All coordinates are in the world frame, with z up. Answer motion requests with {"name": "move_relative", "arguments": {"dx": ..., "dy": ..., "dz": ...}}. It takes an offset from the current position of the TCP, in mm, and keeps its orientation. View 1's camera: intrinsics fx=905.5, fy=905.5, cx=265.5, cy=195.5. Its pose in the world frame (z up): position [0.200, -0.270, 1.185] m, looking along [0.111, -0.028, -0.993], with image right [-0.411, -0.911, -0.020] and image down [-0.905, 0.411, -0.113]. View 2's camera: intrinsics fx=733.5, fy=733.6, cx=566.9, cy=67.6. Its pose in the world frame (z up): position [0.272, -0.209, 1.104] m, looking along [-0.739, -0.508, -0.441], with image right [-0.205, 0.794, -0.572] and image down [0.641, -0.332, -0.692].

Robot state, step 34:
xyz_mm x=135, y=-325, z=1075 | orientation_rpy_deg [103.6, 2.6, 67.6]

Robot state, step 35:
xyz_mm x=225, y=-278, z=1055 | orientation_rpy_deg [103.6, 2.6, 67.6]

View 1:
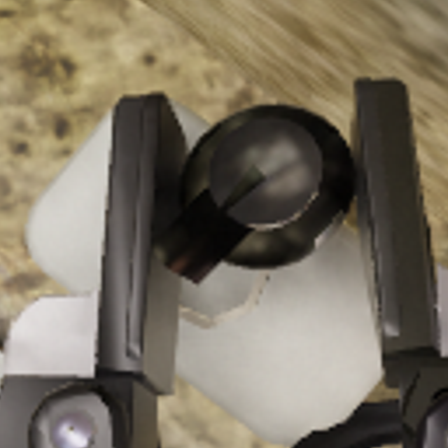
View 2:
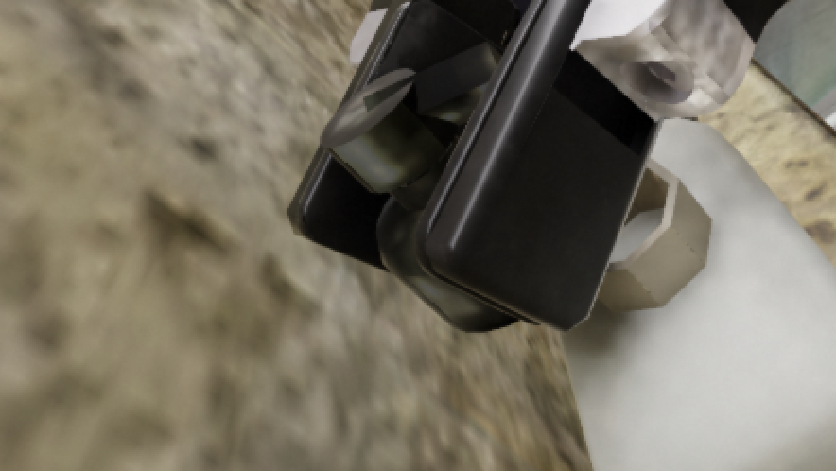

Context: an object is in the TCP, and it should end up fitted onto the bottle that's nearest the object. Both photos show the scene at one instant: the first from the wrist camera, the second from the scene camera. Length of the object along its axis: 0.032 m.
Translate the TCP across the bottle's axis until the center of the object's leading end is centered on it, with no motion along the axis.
{"name": "move_relative", "arguments": {"dx": -6, "dy": 13, "dz": 0}}

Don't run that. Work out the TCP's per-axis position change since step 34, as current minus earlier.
x=90, y=47, z=-20

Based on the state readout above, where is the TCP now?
x=225, y=-278, z=1055

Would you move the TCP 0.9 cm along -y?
{"name": "move_relative", "arguments": {"dx": 0, "dy": -9, "dz": 0}}

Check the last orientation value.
[103.6, 2.6, 67.6]
